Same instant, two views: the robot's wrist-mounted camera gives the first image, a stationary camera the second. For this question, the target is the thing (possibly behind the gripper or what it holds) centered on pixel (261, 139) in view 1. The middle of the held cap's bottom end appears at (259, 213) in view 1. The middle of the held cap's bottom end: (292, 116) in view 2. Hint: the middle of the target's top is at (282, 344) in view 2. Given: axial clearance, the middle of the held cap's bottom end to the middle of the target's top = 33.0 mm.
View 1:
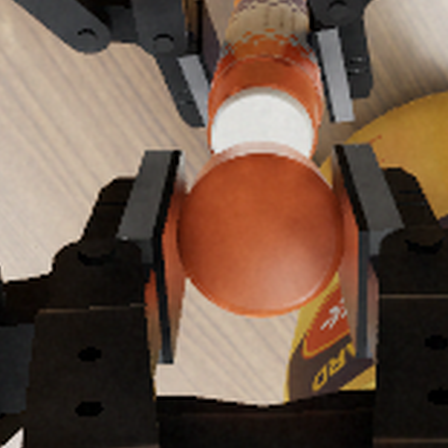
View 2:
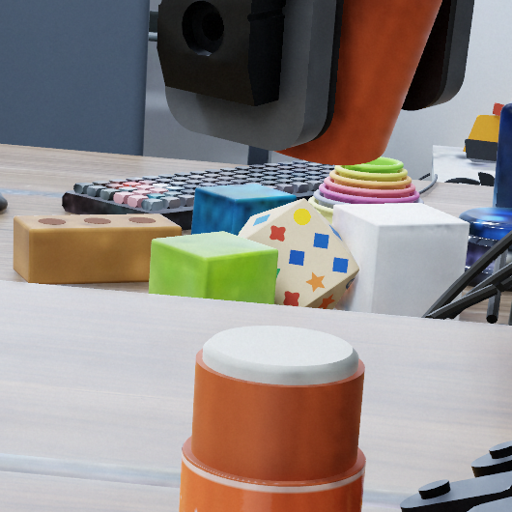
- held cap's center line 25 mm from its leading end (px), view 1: (261, 239)
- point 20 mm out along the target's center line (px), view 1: (255, 180)
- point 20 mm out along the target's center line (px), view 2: (292, 208)
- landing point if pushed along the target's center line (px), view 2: (275, 346)
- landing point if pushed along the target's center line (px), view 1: (268, 139)
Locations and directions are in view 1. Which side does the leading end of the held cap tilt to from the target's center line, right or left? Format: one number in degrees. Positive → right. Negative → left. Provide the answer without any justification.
-1
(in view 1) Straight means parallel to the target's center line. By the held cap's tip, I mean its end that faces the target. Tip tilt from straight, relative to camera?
20° away from the camera.
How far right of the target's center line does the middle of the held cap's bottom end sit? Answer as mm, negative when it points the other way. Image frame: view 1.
+2
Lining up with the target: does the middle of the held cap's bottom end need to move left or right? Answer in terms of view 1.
left
